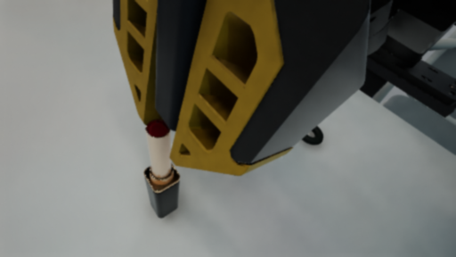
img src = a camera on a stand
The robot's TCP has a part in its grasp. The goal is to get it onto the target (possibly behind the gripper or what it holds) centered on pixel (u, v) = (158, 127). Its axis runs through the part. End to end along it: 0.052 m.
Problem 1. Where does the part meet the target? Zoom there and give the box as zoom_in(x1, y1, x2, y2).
zoom_in(90, 10, 260, 180)
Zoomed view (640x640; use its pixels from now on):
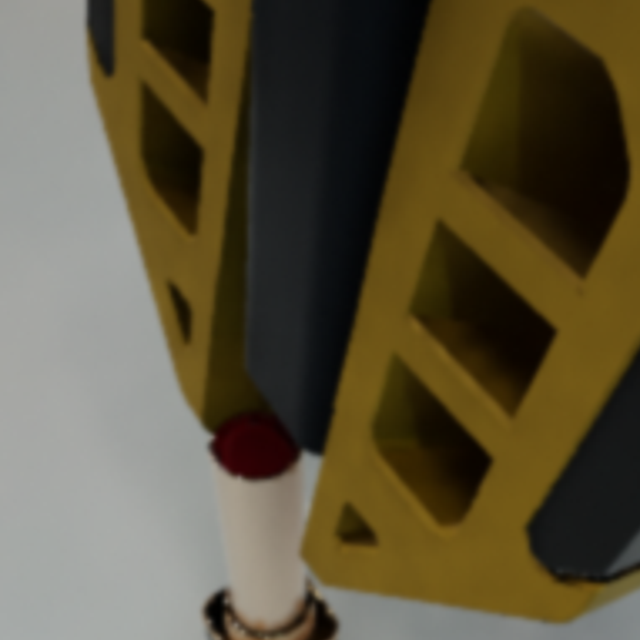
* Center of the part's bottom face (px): (343, 383)
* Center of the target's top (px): (256, 443)
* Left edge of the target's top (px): (207, 444)
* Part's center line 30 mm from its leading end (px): (389, 81)
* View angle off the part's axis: 44 deg
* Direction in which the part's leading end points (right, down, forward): [-0.26, 0.62, 0.74]
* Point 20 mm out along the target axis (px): (244, 292)
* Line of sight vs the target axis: 38 deg
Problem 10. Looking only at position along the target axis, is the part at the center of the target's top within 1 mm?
No
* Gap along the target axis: 9 mm
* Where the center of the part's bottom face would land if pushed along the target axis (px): (341, 438)
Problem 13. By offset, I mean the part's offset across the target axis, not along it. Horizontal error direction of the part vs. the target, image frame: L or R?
R
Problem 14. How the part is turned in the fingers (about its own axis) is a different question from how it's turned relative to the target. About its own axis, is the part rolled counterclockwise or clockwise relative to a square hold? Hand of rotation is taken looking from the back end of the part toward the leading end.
Clockwise
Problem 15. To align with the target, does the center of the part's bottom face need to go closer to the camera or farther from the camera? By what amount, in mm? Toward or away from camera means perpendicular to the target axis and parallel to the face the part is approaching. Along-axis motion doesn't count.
0 mm
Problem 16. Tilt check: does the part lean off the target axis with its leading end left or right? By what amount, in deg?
Left, 4 deg
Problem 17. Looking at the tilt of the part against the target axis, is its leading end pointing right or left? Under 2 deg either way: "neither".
Left
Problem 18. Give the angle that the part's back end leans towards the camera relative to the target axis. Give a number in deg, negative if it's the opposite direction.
-1
